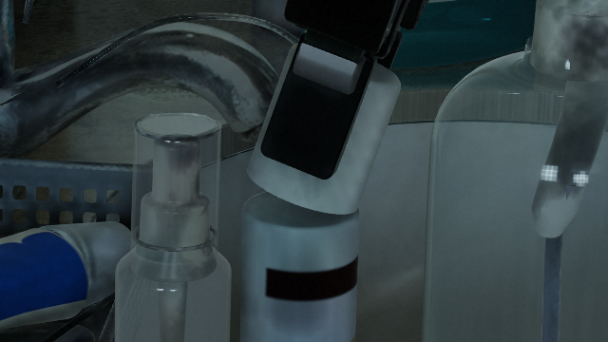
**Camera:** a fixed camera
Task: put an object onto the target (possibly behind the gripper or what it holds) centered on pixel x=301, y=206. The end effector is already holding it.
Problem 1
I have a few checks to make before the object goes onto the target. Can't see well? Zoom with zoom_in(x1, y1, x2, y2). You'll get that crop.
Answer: zoom_in(150, 70, 370, 290)
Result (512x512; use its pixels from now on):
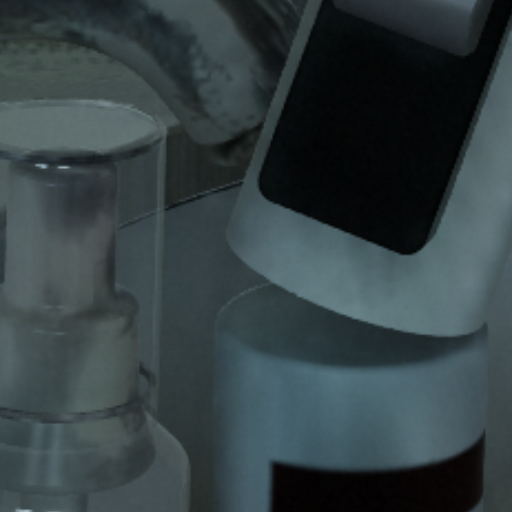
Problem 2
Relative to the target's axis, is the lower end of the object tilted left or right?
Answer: Left
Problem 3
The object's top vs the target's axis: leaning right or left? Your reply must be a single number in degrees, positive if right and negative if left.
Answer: 17
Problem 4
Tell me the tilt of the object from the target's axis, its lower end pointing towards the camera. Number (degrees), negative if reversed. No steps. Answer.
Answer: 2
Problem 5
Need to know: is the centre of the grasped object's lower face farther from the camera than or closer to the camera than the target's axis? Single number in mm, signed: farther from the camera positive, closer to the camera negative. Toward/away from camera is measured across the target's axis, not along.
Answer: 0.0
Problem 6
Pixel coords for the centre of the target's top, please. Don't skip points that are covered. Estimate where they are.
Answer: (353, 317)
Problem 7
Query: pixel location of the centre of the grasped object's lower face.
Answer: (355, 276)
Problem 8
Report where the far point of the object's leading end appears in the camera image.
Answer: (355, 236)
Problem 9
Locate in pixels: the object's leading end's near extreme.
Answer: (355, 319)
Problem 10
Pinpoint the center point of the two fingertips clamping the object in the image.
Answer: (373, 192)
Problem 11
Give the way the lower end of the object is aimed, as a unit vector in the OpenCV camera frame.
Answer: [-0.32, 0.91, 0.28]
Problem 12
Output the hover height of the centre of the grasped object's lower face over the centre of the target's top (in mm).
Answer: 5.4
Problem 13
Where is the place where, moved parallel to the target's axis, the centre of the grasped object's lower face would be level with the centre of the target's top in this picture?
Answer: (354, 317)
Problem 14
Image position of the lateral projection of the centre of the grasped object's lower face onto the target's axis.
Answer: (354, 276)
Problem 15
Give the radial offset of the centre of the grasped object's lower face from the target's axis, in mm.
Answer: 0.1
